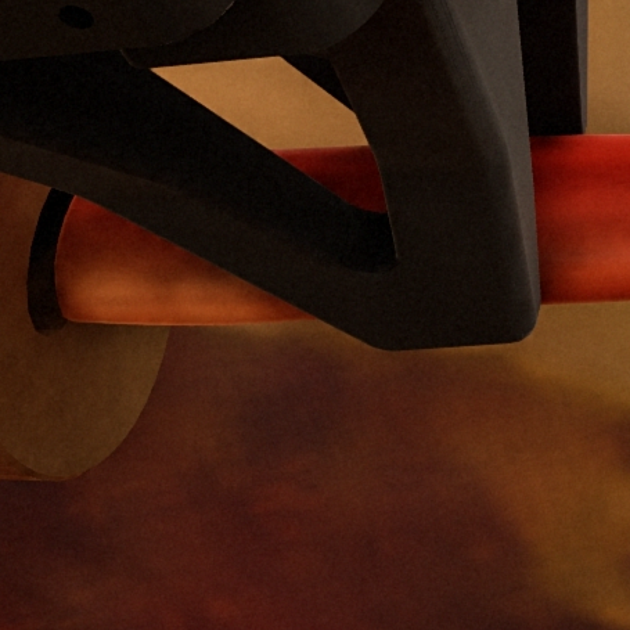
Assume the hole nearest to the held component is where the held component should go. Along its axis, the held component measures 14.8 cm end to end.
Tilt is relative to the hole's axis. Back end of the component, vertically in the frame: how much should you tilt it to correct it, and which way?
3°, down
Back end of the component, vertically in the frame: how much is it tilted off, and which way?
3°, up
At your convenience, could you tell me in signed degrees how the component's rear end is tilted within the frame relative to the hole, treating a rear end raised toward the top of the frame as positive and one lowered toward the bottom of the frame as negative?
+3°
